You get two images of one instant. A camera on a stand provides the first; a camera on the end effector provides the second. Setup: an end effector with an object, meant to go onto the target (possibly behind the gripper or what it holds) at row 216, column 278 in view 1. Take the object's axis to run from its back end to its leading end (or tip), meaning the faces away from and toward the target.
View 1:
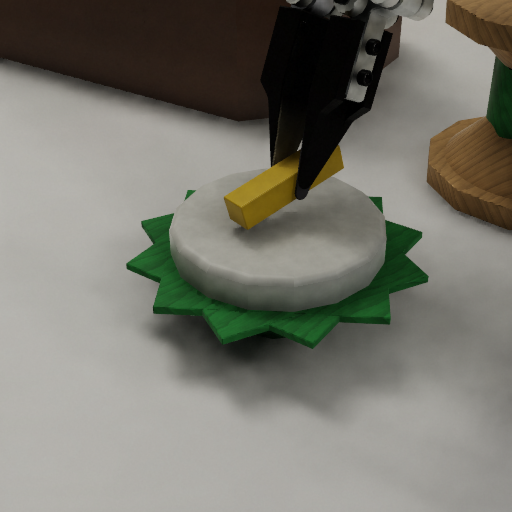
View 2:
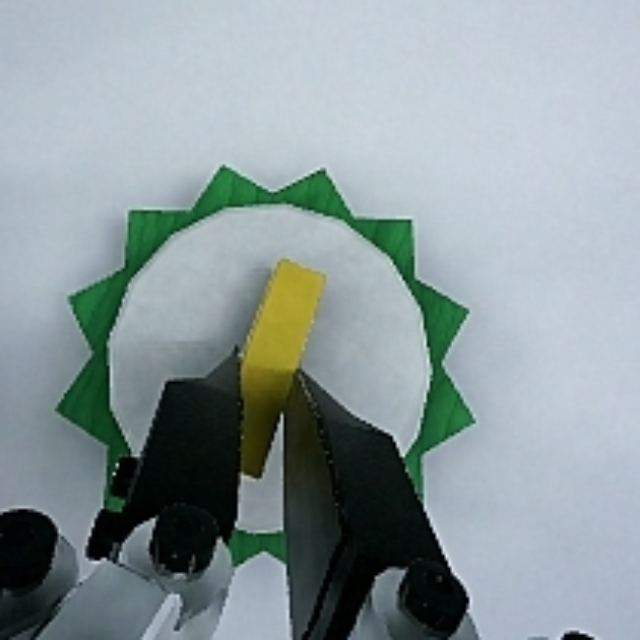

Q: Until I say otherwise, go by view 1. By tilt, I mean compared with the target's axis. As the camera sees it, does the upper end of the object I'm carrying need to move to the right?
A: Yes
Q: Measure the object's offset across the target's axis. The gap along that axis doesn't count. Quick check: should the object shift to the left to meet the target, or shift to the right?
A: It should shift to the left.
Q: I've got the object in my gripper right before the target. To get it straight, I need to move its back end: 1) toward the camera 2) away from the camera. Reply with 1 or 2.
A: 2
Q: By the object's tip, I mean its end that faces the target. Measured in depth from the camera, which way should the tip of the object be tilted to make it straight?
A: Toward the camera
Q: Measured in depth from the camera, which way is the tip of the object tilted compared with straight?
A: Away from the camera
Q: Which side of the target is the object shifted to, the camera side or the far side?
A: The far side, 1.4 mm.
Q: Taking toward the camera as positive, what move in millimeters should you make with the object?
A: 1.4 mm
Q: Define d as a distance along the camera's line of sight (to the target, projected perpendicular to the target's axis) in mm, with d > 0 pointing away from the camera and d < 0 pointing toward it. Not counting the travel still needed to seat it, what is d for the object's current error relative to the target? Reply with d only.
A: 1.4
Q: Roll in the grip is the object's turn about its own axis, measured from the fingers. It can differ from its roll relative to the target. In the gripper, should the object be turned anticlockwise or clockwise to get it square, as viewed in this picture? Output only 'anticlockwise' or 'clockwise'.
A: anticlockwise
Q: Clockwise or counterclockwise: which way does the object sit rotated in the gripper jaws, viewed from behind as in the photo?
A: Clockwise
